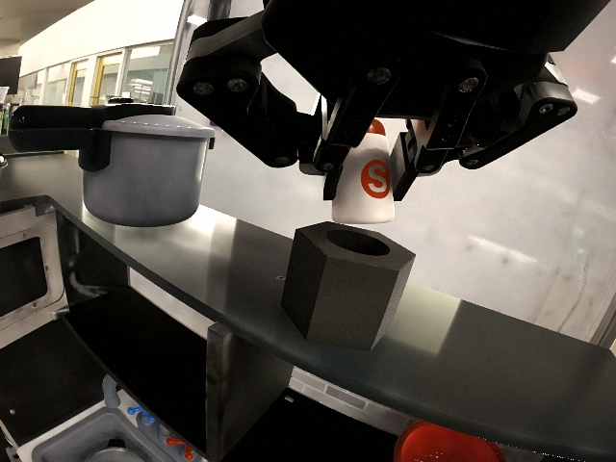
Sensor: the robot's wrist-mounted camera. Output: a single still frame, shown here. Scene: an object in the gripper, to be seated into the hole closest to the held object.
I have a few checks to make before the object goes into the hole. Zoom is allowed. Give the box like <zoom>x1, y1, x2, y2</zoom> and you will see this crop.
<zoom>270, 110, 460, 300</zoom>
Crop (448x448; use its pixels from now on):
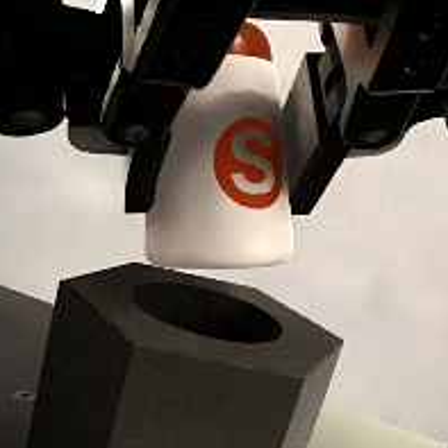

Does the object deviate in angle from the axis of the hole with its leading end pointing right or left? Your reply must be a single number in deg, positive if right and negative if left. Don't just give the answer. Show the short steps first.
Leading end at [219, 264]
30 mm back along its center line: [215, 136]
If it were straight, that would be at [250, 139]
The difference has a component of 35.7 px left
At about 4.38 px/mm, that's 35.7 / 4.38 = 8.2 mm
Its top leans asin(8.2 / 30) = 16° that way, so its leading end points right
Final answer: 16

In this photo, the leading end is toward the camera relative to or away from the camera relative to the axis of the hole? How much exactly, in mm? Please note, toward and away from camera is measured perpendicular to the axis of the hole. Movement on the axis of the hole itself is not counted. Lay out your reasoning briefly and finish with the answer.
Leading end at [219, 264], hole at [207, 310]
Gap along the axis ≈ 9.7 mm
Pushed straight in, it lands at [208, 303]
Its miss has a component of 7.0 px away from the camera
Scale that way ≈ 1.23 px/mm
Offset = 7.0 / 1.23 = 5.7 mm
Final answer: away, 5.7 mm

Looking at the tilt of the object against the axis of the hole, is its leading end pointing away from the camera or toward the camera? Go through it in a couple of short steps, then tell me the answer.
If it were straight, the object would be seen about 77° from end-on
It's seen about 86° from end-on
Its top leans 86 - 77 = 9° away from the camera, so its leading end points toward the camera
Final answer: toward

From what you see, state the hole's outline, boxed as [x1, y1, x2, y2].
[129, 282, 283, 343]

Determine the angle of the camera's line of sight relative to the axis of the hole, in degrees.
73°

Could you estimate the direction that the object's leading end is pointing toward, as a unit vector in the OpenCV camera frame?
[0.03, 1.00, 0.09]

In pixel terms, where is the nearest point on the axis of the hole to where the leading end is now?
[217, 270]
